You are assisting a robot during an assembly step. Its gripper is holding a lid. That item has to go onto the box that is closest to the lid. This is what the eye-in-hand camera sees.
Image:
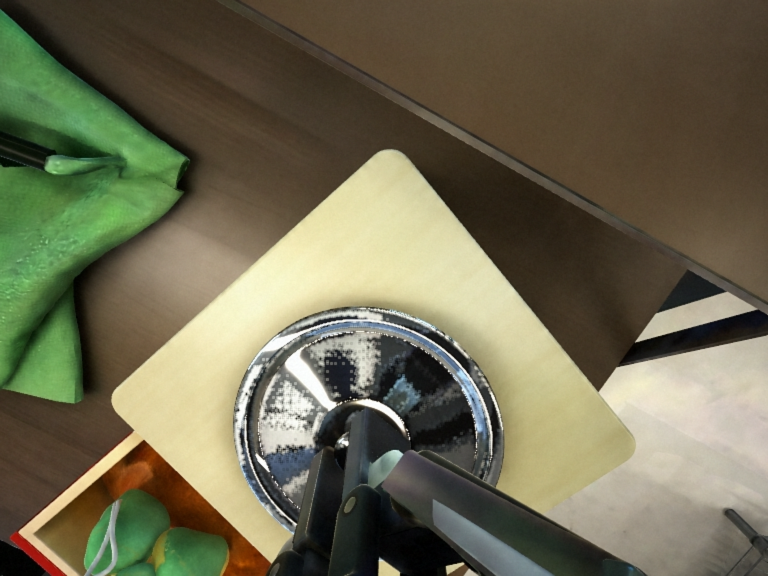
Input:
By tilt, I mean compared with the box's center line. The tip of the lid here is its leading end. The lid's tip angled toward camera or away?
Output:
away
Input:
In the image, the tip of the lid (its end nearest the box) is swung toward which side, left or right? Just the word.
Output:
right
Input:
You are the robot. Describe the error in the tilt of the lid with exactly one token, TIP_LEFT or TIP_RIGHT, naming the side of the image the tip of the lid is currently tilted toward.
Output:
TIP_RIGHT
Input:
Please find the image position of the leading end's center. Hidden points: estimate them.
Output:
(364, 437)
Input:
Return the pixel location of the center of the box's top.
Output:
(366, 425)
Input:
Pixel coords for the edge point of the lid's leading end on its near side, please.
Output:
(388, 307)
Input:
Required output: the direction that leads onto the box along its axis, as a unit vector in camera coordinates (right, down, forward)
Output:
[0.06, -0.22, 0.97]
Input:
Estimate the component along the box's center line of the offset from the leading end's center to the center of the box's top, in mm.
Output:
8.6 mm
